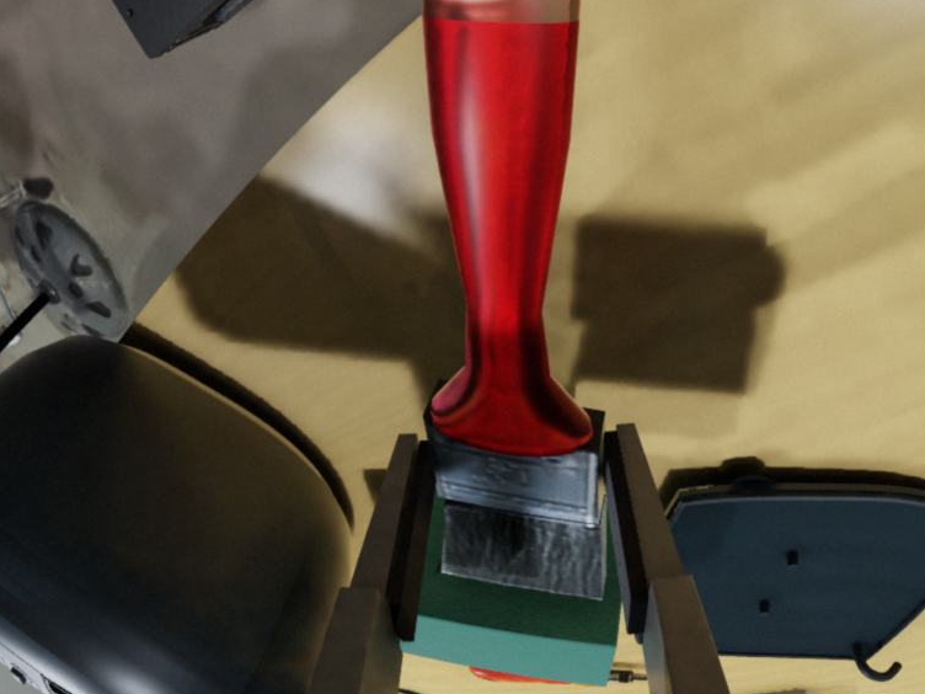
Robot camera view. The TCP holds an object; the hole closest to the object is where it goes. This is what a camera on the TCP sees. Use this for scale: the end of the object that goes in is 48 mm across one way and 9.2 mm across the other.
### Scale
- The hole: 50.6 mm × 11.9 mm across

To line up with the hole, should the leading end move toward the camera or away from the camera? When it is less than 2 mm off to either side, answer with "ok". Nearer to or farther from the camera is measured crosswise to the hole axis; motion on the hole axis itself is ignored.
Away
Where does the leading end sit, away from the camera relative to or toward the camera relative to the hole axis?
Toward
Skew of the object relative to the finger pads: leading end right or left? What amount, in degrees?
1 degree left
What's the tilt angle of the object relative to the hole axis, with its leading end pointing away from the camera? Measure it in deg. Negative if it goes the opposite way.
0
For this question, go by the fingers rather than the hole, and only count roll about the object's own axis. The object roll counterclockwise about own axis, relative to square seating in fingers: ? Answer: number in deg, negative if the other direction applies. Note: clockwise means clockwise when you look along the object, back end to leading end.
-13
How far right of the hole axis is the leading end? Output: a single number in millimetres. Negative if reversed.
2.5
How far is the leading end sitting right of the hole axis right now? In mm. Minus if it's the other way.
2.5
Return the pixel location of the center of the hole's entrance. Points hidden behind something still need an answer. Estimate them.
(514, 569)
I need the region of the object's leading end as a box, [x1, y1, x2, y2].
[440, 547, 606, 601]
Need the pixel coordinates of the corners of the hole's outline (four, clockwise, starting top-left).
(444, 542), (593, 564), (589, 596), (435, 572)
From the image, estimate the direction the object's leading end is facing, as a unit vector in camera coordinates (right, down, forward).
[0.02, 0.76, 0.65]
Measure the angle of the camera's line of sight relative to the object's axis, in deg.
27
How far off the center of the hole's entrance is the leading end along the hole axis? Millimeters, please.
18.1 mm
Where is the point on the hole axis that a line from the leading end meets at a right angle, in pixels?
(511, 542)
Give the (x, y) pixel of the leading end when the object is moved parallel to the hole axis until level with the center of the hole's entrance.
(525, 600)
